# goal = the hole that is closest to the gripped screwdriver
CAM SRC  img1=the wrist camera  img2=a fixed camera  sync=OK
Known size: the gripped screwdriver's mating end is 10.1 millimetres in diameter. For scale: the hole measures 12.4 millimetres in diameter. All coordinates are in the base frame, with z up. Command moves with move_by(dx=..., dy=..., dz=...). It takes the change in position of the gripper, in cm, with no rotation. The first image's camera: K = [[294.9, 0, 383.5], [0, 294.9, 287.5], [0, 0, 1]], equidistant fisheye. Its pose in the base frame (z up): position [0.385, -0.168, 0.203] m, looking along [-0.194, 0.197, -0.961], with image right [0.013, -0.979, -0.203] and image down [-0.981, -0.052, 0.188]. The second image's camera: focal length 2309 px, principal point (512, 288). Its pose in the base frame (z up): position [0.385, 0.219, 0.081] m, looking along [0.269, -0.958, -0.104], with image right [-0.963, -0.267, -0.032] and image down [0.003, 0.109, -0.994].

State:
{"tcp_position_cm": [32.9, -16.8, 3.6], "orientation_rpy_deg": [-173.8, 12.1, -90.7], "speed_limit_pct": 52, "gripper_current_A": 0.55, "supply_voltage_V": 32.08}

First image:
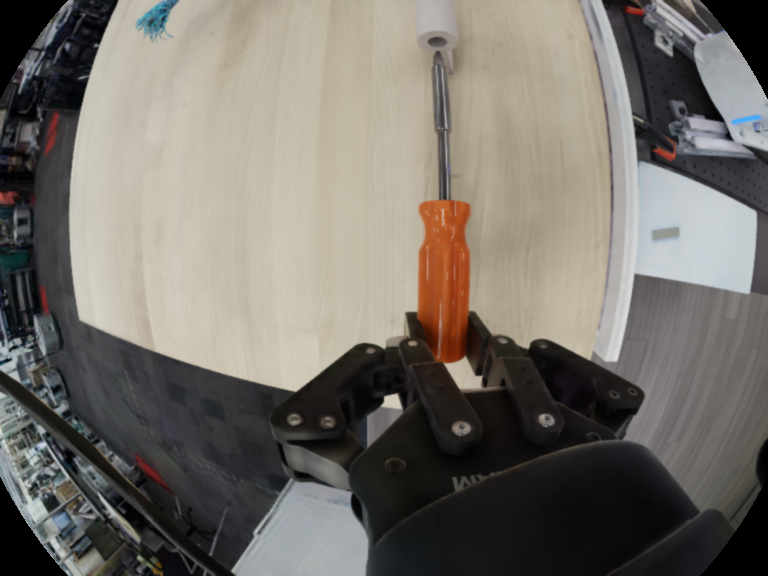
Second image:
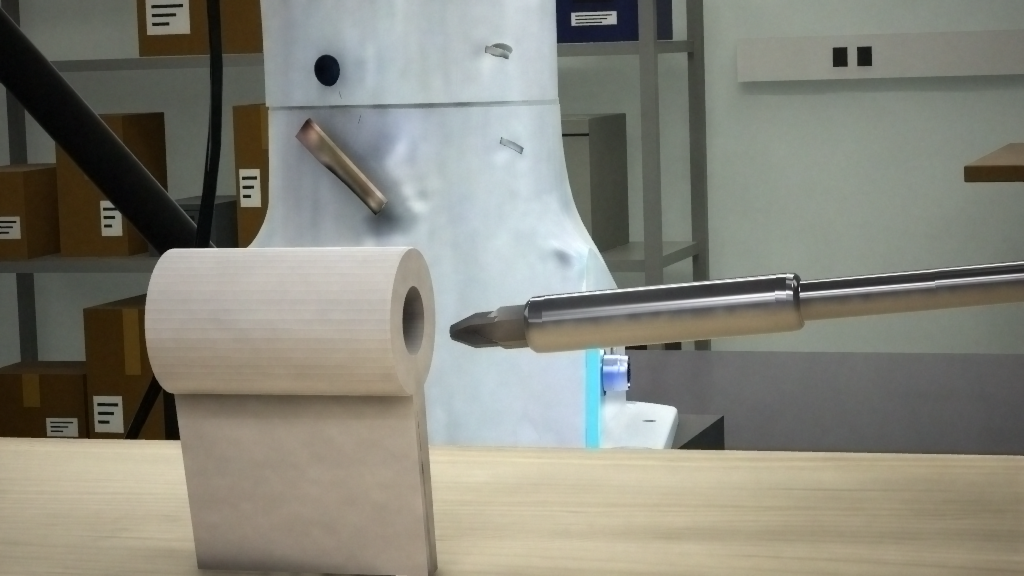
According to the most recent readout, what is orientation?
[-173.8, 12.1, -90.7]
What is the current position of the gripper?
[32.9, -16.8, 3.6]
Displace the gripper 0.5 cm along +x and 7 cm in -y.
move_by(dx=0.5, dy=-7.0, dz=0.0)
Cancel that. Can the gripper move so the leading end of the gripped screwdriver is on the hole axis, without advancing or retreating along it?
move_by(dx=0.0, dy=0.0, dz=0.2)
